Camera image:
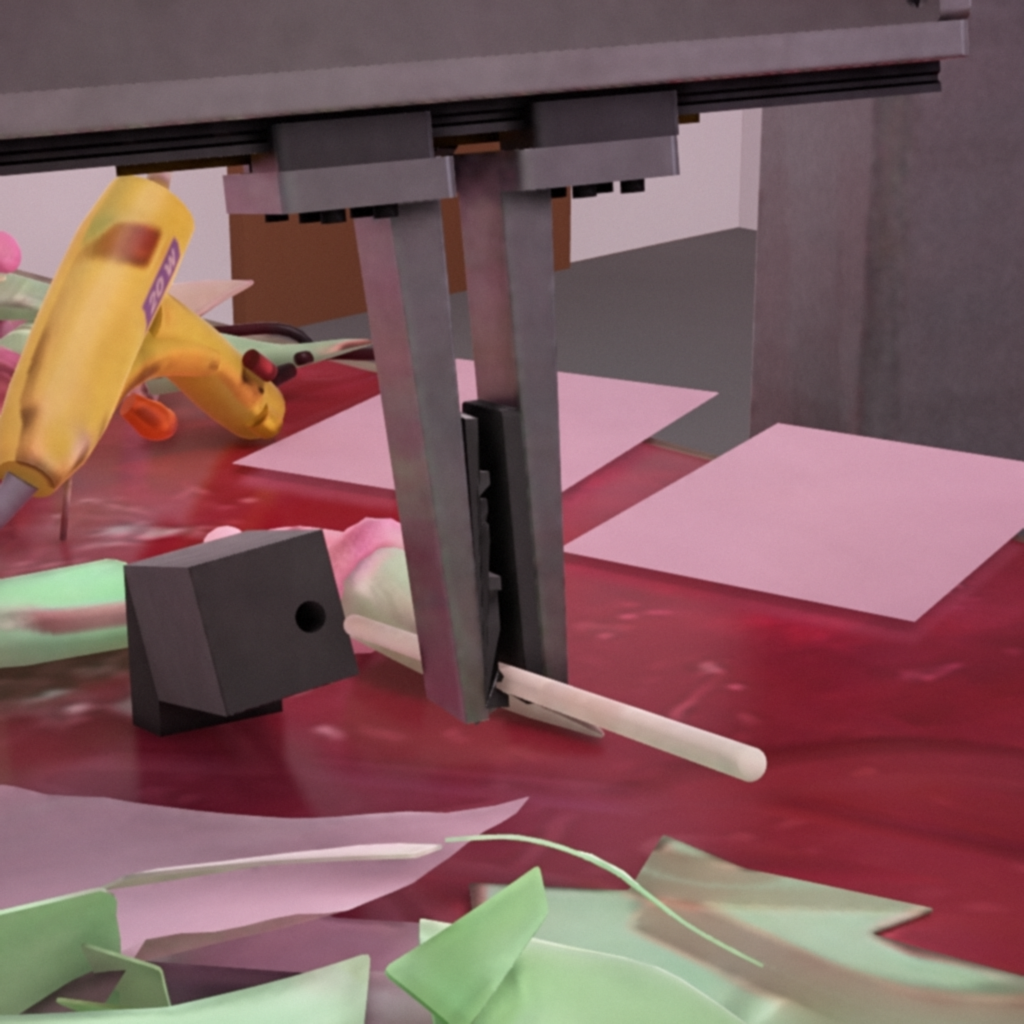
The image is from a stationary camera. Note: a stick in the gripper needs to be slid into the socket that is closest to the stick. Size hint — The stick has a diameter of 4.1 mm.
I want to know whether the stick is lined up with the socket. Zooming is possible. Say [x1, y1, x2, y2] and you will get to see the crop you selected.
[240, 550, 410, 720]
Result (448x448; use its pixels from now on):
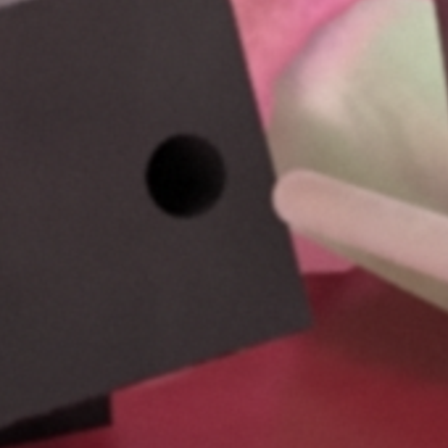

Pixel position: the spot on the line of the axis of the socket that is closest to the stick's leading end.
(277, 184)

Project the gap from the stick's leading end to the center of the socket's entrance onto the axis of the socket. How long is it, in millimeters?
20.2 mm

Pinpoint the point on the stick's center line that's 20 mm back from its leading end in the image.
(374, 223)

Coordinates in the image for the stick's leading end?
(298, 196)

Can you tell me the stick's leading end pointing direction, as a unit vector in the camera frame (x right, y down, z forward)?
[-0.35, -0.05, 0.94]

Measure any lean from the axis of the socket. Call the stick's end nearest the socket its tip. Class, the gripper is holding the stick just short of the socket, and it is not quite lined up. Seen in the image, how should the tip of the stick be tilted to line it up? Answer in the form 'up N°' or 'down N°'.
down 4°

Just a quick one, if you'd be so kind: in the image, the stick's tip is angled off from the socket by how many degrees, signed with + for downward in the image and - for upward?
-4°

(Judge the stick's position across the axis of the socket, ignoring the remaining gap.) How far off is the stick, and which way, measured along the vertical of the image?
0.8 mm toward the bottom

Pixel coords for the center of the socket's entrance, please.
(185, 176)

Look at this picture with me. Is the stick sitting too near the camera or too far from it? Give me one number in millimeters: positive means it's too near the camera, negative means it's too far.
-1.8 mm

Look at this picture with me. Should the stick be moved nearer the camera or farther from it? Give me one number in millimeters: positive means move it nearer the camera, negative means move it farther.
+1.8 mm

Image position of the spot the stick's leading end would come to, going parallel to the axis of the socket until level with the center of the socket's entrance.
(206, 188)

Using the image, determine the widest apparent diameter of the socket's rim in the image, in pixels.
85

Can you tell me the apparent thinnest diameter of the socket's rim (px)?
79

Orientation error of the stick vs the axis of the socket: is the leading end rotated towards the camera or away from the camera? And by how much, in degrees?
5° away

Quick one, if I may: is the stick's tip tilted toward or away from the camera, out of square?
Away

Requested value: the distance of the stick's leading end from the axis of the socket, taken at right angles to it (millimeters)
2.0

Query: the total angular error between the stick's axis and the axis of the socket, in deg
6
